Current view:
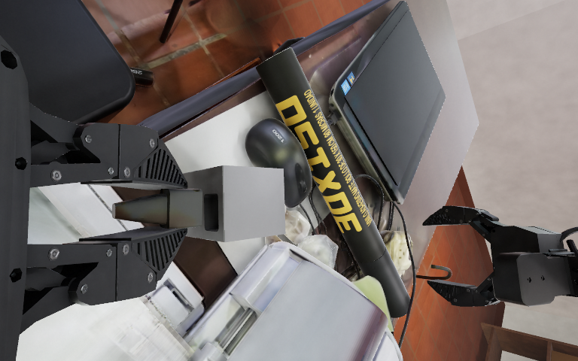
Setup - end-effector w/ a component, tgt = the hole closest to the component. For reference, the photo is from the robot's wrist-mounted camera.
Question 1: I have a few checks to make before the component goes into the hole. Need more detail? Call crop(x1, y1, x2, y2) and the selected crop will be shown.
crop(90, 130, 260, 300)
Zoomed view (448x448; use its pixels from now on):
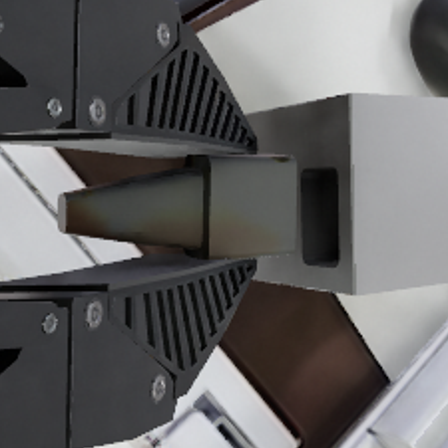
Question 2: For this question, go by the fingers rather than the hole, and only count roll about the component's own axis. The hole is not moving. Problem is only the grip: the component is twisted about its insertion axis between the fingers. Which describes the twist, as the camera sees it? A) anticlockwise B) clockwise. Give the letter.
B
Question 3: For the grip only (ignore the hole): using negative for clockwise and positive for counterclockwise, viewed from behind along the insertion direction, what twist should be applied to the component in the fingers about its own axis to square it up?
5°
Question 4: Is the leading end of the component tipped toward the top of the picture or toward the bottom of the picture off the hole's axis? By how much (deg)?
0°
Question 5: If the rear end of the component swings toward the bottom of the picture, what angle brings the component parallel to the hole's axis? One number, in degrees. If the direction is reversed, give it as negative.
0
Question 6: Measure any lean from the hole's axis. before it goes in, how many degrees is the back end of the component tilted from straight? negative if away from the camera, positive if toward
-2°
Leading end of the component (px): (280, 203)
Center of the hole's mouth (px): (319, 216)
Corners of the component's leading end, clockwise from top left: (267, 153), (297, 156), (295, 256), (265, 246)
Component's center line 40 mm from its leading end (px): (107, 211)
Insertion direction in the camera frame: [0.73, 0.02, 0.68]
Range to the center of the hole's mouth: 21.6 cm
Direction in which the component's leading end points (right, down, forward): [0.75, 0.01, 0.66]
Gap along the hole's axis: 11 mm
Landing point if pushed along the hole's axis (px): (319, 201)
